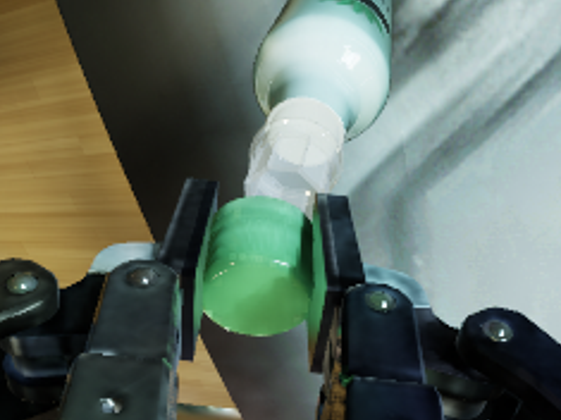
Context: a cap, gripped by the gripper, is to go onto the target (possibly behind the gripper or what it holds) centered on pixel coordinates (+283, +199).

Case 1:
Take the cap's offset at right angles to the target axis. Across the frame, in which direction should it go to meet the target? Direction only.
right
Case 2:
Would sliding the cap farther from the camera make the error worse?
Yes
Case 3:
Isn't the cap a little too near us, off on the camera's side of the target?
No
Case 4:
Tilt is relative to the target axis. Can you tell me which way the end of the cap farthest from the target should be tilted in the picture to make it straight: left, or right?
Left
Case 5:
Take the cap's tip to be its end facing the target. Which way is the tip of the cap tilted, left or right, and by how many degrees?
Left, 11 degrees
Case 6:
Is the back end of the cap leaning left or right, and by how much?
Right, 11°
